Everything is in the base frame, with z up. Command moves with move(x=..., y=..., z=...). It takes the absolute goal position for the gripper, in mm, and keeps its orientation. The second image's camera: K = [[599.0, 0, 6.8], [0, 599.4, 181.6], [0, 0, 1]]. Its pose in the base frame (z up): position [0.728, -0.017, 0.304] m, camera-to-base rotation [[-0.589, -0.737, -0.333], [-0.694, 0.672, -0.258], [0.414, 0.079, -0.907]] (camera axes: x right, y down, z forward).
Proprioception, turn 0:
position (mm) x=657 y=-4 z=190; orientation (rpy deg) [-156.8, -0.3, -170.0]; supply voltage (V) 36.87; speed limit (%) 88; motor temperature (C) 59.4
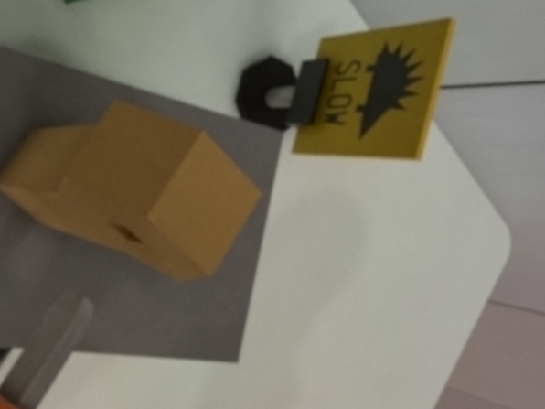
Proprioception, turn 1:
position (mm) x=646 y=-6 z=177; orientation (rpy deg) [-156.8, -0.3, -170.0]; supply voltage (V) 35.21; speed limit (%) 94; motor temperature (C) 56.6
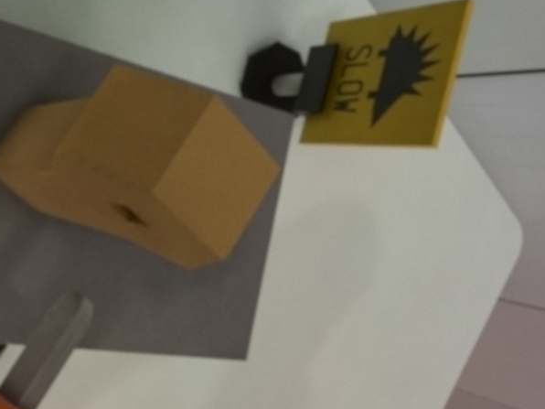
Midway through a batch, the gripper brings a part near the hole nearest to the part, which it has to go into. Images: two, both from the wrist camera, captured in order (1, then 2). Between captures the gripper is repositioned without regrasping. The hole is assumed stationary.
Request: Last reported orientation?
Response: [-156.8, -0.3, -170.0]
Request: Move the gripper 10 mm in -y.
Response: move(x=646, y=-16, z=177)
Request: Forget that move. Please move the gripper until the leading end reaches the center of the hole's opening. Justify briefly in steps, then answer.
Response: Now at x=646 y=-6 z=177
Move by x=6 y=-21 z=-1
x: 646 + 6 = 652
y: -6 - 21 = -27
z: 177 - 1 = 176
=> move(x=652, y=-27, z=176)
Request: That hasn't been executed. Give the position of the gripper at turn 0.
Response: x=657 y=-4 z=190
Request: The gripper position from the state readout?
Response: x=646 y=-6 z=177
